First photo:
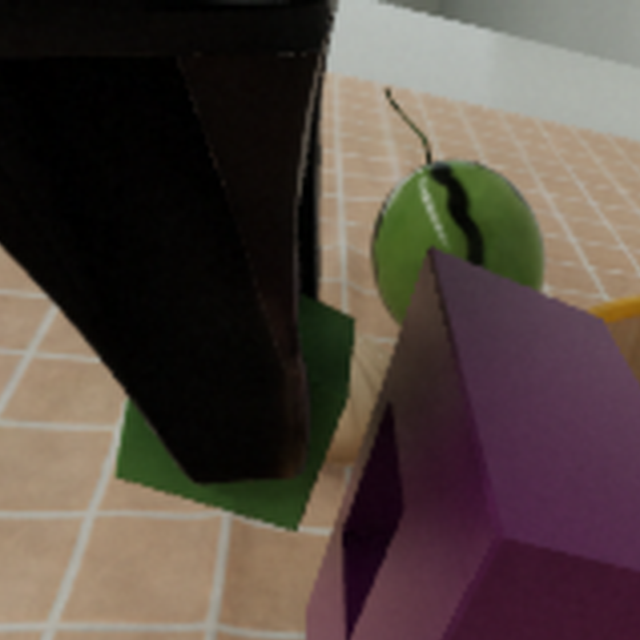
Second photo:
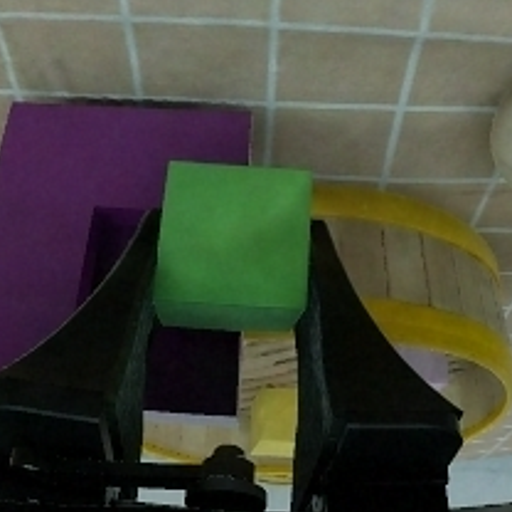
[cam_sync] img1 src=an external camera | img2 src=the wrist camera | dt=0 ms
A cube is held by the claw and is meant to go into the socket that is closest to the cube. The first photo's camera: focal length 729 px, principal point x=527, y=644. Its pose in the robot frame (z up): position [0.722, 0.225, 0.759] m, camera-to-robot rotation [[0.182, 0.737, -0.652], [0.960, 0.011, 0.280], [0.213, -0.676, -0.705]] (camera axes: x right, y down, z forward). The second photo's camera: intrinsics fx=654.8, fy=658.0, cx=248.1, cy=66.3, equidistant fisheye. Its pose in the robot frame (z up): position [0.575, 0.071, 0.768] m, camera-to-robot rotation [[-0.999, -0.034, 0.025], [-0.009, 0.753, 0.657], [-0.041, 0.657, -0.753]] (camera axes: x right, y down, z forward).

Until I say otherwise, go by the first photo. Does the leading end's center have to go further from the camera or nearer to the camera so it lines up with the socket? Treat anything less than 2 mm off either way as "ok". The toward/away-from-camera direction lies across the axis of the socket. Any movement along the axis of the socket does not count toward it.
nearer
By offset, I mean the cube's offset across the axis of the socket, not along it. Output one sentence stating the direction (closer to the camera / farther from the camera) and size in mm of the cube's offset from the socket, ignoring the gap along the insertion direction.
The cube is 20 mm farther from the camera.
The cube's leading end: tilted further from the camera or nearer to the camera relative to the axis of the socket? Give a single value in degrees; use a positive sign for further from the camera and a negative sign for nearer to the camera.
-2
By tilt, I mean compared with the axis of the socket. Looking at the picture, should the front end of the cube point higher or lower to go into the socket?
higher
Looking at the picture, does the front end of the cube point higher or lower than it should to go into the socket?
lower
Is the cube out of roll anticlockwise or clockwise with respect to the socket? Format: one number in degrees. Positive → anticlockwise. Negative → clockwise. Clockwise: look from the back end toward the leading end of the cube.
0
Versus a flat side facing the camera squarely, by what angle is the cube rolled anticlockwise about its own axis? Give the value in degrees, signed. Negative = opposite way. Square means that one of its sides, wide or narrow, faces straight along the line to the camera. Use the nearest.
-30
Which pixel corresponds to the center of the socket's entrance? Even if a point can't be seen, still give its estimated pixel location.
x=368, y=522
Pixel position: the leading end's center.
x=327, y=424
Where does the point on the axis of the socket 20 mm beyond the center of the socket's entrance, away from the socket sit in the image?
x=259, y=496
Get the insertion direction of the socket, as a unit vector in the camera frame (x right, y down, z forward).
[0.89, 0.16, 0.43]
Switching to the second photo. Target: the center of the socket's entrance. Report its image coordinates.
x=143, y=265
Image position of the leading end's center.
x=230, y=270
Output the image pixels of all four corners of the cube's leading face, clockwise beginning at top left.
x=172, y=209, x=295, y=217, x=293, y=333, x=161, y=325
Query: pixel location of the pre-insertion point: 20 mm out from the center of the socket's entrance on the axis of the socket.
x=133, y=240
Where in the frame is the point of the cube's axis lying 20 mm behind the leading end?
x=234, y=250
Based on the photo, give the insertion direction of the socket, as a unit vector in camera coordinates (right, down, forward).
[0.00, 0.59, 0.81]
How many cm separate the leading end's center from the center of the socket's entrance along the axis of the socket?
0.8 cm
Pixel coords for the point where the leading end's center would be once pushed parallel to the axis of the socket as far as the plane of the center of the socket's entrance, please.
x=231, y=279
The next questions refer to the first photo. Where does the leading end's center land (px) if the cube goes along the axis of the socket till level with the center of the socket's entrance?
x=367, y=436
